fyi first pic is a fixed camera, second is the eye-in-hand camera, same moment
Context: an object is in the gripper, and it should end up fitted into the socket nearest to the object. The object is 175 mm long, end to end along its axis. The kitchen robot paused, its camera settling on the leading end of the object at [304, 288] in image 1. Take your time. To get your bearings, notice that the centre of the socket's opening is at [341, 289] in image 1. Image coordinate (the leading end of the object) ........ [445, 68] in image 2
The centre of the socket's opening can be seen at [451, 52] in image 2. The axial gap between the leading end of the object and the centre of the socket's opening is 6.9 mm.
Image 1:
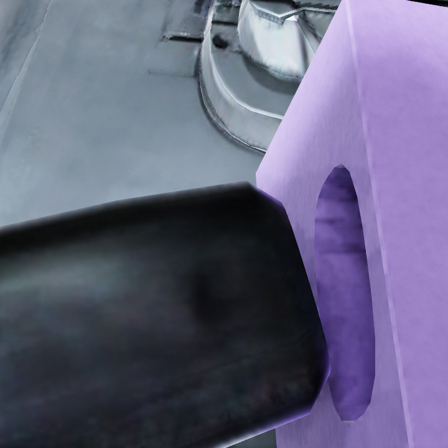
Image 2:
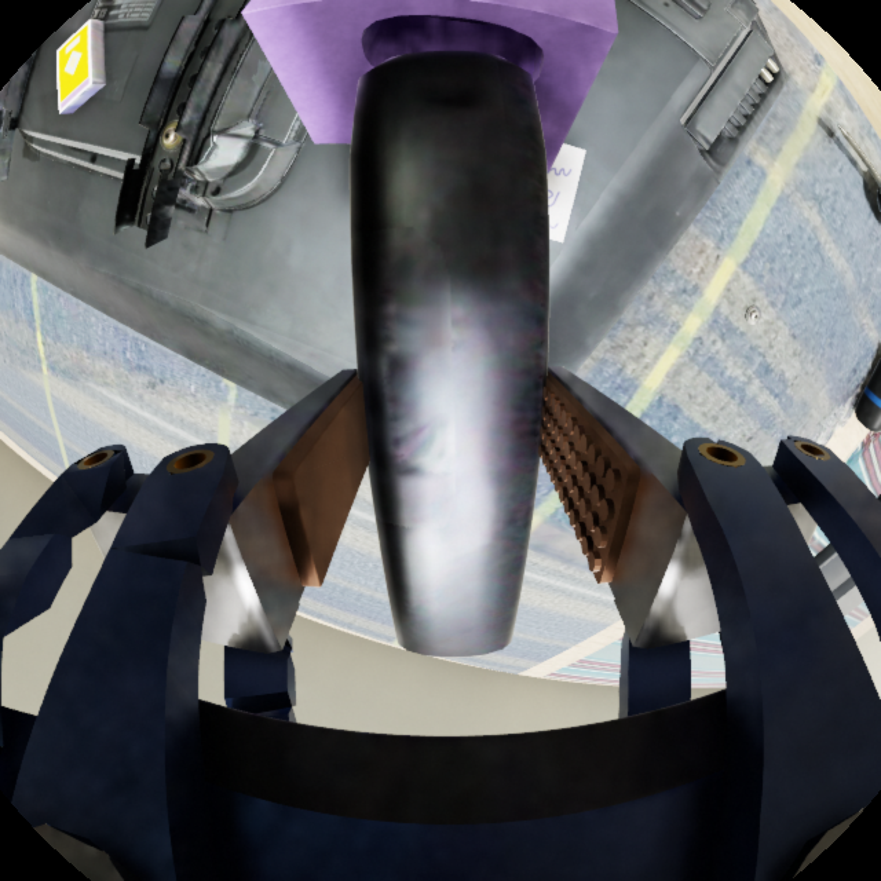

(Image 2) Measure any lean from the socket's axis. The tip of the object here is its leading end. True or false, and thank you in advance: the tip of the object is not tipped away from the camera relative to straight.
True
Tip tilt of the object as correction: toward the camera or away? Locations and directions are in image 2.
As correction, the tip should be tilted 13° away from the camera.
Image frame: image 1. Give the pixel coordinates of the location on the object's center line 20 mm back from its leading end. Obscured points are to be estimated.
[189, 318]
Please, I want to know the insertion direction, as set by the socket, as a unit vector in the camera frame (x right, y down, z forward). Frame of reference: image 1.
[0.91, 0.04, 0.41]
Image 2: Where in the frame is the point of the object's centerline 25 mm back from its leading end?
[447, 151]
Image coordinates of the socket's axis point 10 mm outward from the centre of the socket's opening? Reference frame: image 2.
[444, 75]
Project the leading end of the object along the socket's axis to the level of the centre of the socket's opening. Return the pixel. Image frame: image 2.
[449, 53]
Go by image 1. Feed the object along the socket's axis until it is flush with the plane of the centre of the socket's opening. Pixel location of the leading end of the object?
[340, 288]
